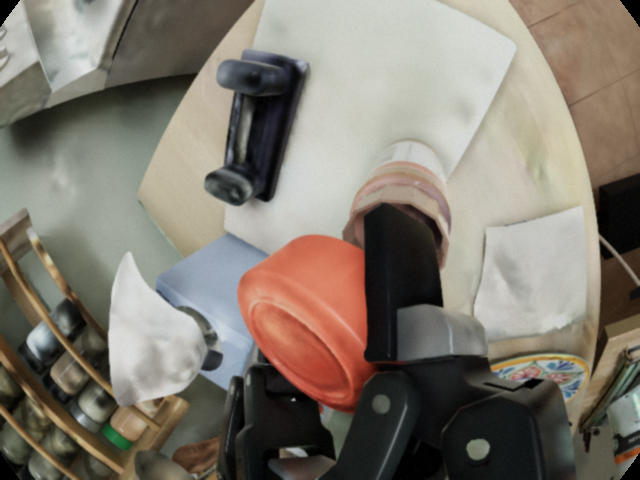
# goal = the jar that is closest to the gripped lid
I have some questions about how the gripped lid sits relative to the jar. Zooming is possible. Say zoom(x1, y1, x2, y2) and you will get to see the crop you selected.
zoom(200, 110, 500, 410)
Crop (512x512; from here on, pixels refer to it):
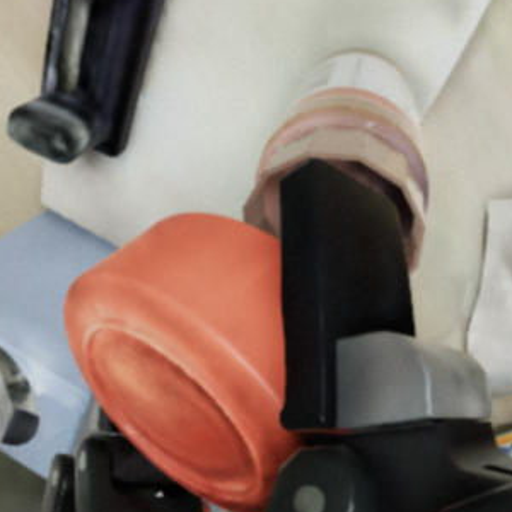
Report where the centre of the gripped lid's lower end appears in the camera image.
[238, 347]
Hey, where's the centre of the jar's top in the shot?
[331, 237]
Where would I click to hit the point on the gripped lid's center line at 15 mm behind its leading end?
[186, 398]
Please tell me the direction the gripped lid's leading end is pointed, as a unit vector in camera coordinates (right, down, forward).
[0.62, -0.42, 0.67]
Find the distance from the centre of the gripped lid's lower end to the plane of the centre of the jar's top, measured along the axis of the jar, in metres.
0.0437
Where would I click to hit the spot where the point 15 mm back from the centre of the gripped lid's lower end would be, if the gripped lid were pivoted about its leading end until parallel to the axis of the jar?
[210, 411]
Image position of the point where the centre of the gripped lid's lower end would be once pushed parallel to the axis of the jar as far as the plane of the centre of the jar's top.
[288, 221]
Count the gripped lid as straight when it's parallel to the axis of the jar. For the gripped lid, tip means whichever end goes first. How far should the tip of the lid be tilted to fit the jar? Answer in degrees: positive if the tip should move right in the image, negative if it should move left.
-18°
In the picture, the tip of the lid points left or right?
right
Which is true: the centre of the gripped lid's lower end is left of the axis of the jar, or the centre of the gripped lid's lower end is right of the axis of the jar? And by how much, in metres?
0.0119 m left
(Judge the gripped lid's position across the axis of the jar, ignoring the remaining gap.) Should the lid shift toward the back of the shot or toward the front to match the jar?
Toward the back
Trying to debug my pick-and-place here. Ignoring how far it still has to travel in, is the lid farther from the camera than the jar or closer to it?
Closer
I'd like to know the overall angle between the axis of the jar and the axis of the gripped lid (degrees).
18
